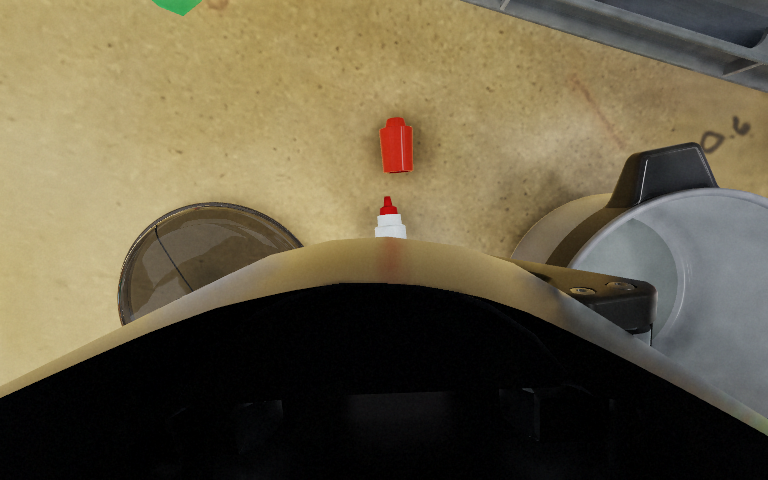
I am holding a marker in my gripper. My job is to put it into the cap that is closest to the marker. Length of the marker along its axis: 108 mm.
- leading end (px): [387, 196]
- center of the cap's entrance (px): [398, 172]
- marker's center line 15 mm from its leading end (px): [389, 224]
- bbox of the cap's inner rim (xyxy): [386, 170, 410, 173]
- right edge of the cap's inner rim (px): [410, 171]
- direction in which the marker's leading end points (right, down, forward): [-0.09, -1.00, 0.00]
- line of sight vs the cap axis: 86 deg
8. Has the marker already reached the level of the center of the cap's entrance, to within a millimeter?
no
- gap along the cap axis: 12.8 mm
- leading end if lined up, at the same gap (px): [399, 195]
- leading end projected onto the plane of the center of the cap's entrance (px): [385, 172]
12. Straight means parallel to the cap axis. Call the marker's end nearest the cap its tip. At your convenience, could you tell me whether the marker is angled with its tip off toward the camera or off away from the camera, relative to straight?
Away
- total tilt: 9 deg
